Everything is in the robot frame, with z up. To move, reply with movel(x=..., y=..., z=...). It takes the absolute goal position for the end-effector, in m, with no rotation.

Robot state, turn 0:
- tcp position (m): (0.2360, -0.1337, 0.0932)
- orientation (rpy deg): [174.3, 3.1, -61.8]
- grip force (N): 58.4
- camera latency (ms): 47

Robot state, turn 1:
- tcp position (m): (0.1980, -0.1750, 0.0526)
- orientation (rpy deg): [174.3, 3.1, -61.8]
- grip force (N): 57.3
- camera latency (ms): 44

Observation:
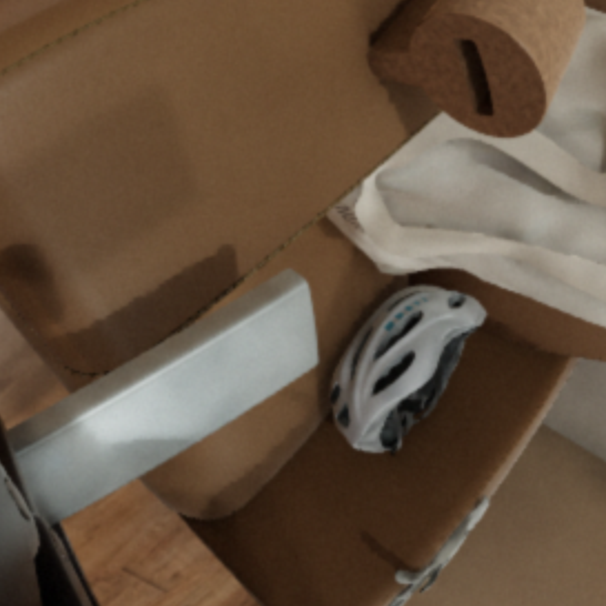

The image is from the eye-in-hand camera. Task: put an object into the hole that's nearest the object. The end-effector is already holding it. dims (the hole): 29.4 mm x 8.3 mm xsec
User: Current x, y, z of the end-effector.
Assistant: (0.1980, -0.1750, 0.0526)
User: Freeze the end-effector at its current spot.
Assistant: movel(x=0.1980, y=-0.1750, z=0.0526)
